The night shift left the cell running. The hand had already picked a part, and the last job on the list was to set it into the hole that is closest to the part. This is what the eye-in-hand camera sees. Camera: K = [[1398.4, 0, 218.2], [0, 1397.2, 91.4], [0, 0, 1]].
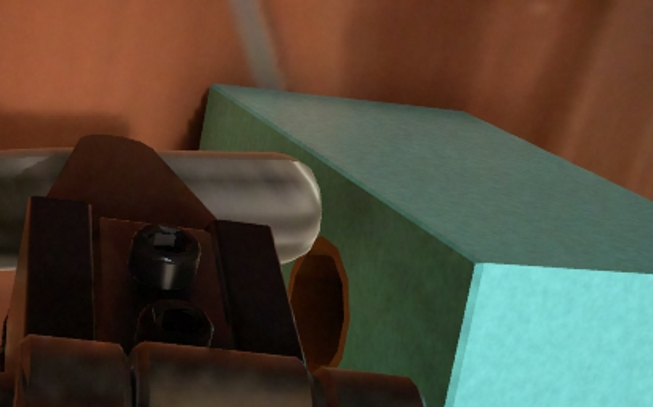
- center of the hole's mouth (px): (315, 311)
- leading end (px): (306, 209)
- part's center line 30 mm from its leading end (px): (48, 206)
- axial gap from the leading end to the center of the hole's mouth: 7 mm
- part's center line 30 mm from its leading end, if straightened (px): (47, 188)
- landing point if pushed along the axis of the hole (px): (362, 213)
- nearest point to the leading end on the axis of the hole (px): (262, 309)

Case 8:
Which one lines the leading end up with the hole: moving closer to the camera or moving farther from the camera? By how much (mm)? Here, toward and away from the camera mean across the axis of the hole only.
farther, 11 mm

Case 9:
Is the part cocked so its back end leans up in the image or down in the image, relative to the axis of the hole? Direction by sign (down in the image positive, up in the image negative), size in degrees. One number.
+4

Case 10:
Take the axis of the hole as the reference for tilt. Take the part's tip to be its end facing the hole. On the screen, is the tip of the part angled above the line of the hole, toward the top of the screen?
Yes

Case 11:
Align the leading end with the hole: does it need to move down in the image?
yes

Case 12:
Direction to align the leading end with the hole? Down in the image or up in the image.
down
